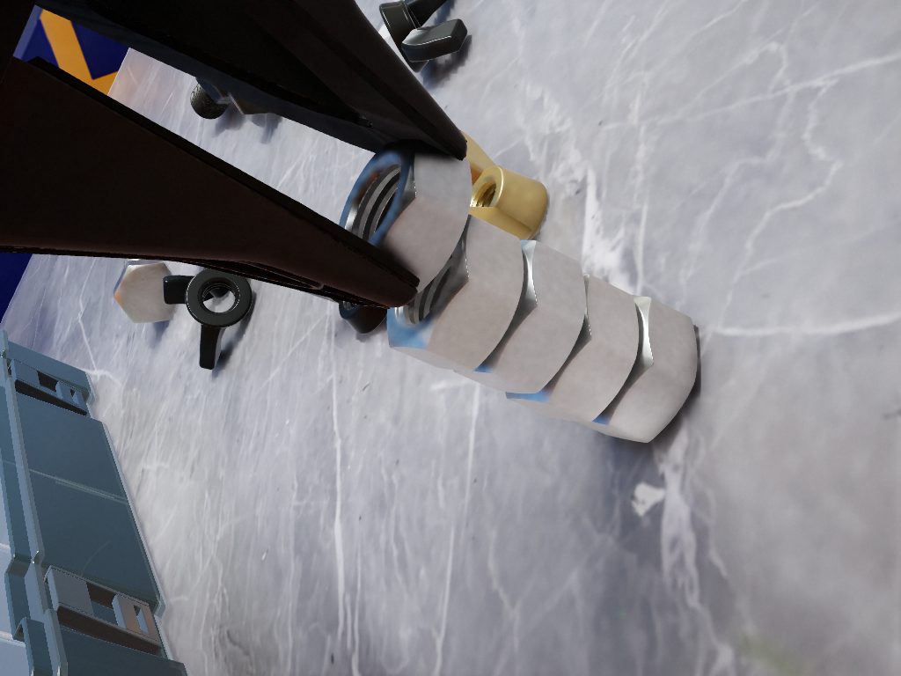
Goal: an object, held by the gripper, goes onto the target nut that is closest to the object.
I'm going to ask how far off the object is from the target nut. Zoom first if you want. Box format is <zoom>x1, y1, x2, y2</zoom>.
<zoom>210, 90, 600, 480</zoom>
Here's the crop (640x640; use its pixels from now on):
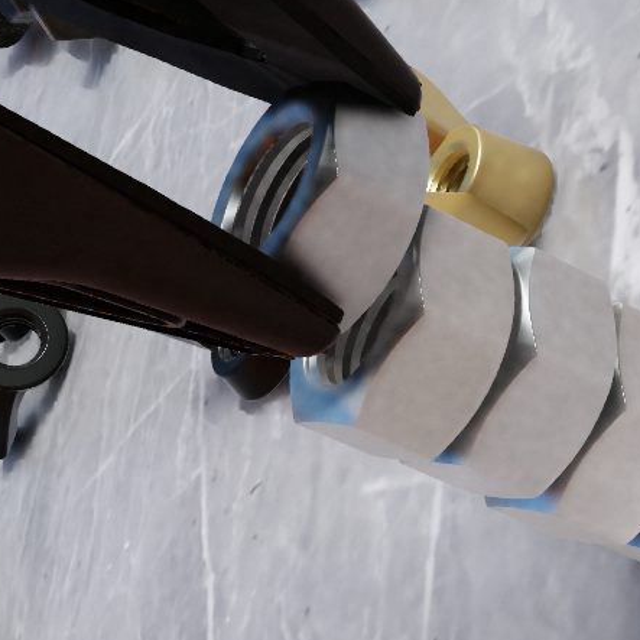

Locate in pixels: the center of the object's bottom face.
(364, 231)

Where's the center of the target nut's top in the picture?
(349, 309)

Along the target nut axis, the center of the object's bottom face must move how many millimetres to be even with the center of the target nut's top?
1.3 mm

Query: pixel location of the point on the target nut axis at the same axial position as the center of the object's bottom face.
(338, 304)

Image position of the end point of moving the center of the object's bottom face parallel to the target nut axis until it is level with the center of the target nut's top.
(375, 237)

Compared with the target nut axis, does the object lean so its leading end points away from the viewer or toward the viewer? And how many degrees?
0.4° toward

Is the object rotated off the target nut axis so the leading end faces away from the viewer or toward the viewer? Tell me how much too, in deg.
0.4° toward
